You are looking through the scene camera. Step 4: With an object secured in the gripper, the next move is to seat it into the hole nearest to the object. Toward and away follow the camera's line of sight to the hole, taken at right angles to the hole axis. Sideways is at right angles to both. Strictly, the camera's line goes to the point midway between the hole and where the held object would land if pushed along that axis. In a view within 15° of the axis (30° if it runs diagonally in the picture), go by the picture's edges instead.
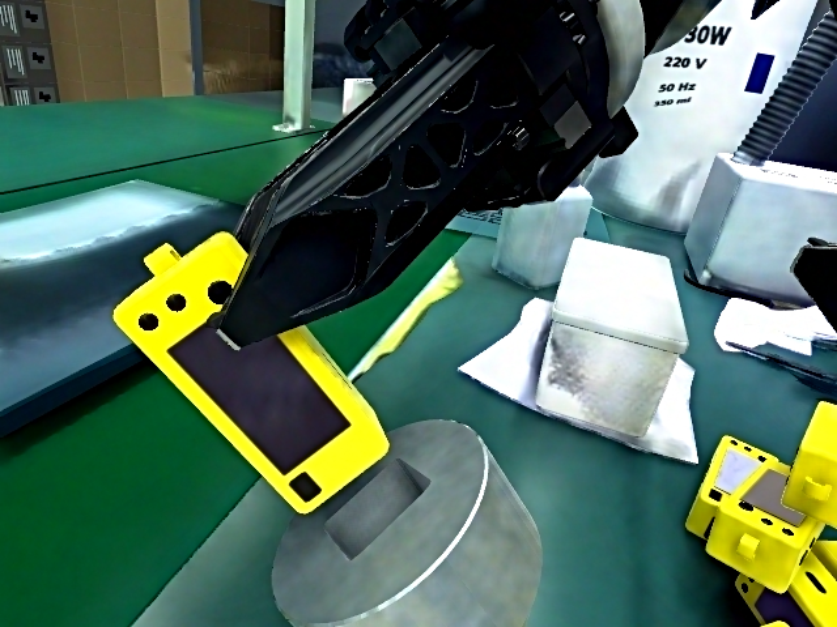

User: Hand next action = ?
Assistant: Tilt the object's rear end 3 deg right, pivoting on its leading end. Roll it 15 deg counterclockwise, as seen from its rear end. Then guide it straight in.
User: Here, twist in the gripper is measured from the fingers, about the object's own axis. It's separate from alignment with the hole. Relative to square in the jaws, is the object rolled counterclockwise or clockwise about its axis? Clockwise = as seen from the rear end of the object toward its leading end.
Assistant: clockwise
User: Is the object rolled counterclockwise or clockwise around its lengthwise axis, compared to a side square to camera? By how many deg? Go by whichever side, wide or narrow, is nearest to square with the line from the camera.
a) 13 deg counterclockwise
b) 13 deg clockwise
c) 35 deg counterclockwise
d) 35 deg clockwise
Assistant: b
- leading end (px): [343, 463]
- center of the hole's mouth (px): [375, 504]
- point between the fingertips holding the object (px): [212, 330]
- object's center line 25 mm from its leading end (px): [279, 390]
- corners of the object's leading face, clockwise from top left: [299, 474], [377, 415], [393, 451], [304, 520]
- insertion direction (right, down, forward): [0.51, 0.80, 0.32]
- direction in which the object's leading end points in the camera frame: [0.54, 0.77, 0.34]
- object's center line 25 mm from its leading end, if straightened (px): [284, 386]
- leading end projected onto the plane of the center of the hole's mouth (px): [375, 505]
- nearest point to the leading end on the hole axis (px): [343, 463]
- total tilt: 3 deg
